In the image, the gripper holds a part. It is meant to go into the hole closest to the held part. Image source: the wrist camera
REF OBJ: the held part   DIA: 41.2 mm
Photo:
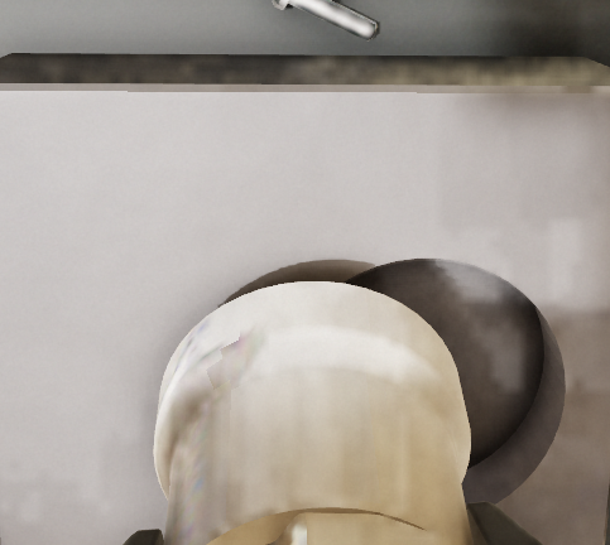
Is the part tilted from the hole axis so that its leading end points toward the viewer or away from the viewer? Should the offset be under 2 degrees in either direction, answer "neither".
Toward
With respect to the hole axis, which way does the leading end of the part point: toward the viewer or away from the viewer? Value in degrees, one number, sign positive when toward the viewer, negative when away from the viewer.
+13.2
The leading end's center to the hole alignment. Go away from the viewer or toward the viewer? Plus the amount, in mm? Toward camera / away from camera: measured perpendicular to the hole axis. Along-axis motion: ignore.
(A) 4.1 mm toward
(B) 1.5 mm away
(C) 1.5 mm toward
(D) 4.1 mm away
D
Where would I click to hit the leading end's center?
x=311, y=405
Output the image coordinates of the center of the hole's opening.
x=420, y=399
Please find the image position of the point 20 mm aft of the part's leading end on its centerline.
x=316, y=513
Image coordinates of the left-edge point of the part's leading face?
x=161, y=428
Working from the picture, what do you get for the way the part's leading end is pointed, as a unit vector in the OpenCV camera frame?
[-0.06, -0.53, 0.85]
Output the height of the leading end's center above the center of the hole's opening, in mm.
4.5 mm
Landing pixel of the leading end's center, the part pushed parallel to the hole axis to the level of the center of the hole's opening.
x=310, y=391
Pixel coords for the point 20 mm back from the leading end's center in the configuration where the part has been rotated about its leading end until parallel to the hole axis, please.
x=314, y=481
